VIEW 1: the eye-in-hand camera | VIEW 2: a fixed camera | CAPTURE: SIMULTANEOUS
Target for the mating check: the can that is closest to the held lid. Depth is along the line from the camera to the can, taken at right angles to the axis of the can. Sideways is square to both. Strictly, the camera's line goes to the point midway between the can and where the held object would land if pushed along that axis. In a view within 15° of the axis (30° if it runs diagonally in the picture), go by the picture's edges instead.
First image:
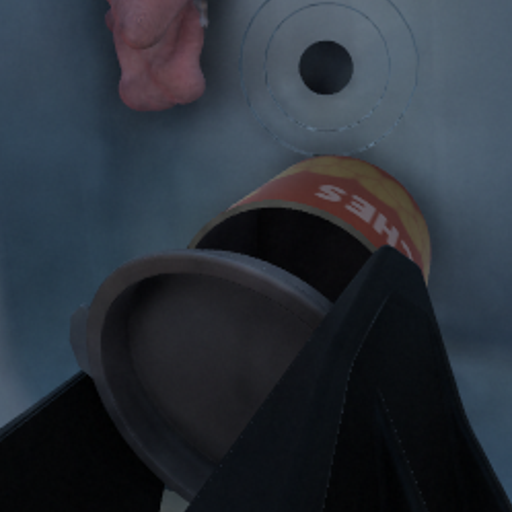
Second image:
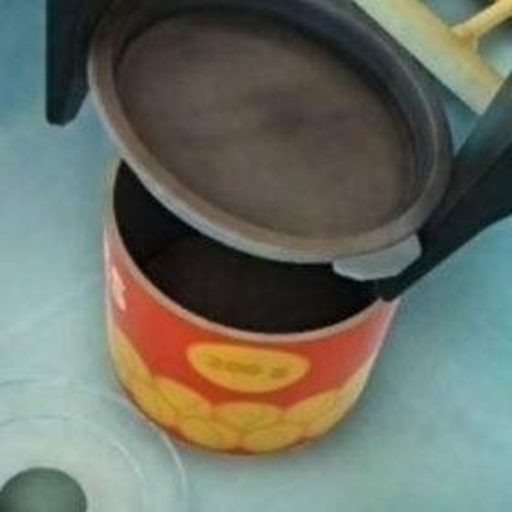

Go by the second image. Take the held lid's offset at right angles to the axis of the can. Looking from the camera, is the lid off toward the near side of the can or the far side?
Near side

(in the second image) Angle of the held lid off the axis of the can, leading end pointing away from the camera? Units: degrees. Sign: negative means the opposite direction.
-5

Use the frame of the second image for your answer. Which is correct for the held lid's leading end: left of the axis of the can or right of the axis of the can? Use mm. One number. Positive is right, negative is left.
-2.5

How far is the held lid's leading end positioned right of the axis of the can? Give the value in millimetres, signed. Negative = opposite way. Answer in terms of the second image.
-2.5

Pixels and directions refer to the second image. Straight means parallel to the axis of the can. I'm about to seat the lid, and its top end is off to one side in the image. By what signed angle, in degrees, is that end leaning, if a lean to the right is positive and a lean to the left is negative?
10°

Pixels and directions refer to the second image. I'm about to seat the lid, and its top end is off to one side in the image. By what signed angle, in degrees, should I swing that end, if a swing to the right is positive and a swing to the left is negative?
-10°
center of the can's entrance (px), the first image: (286, 324)
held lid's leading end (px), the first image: (247, 376)
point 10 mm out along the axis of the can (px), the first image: (272, 346)
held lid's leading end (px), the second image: (269, 130)
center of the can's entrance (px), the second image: (268, 206)
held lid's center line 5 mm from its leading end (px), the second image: (277, 113)
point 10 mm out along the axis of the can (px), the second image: (274, 177)
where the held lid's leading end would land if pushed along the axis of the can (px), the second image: (254, 211)
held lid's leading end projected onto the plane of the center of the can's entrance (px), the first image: (288, 312)
